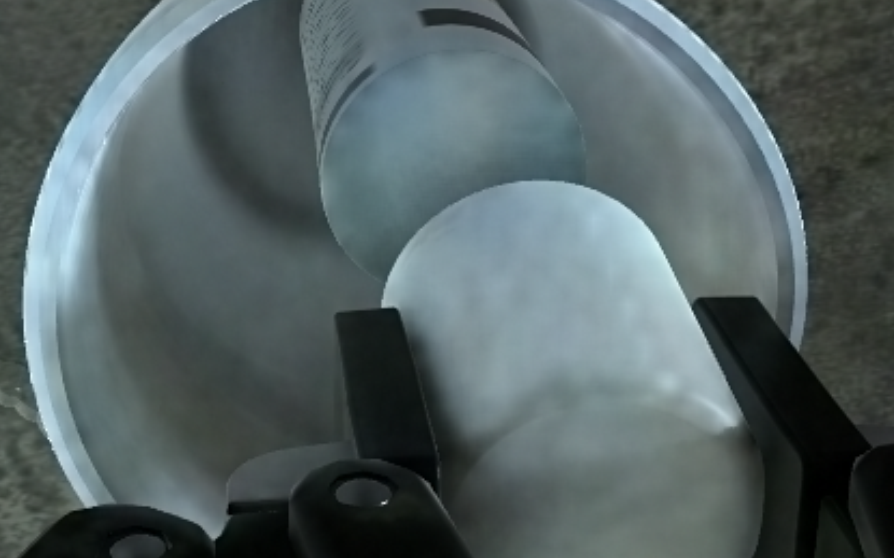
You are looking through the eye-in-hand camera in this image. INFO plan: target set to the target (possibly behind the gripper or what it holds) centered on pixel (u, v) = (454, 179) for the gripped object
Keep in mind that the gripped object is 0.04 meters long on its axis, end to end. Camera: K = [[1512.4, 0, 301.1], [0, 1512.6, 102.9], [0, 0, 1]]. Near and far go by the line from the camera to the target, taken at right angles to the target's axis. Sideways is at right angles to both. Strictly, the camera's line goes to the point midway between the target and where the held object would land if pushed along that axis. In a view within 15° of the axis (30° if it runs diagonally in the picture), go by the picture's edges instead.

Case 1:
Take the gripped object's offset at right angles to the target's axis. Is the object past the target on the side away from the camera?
Yes

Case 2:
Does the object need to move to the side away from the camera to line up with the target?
No

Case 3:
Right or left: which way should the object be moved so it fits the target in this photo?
left

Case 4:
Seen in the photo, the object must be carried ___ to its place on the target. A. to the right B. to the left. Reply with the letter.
B

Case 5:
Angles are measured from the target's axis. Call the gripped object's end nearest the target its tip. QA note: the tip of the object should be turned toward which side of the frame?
Left

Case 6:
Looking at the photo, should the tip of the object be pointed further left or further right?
It should be pointed further left.

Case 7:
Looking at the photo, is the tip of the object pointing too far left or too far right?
It's pointing too far right.

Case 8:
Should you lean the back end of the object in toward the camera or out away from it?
toward
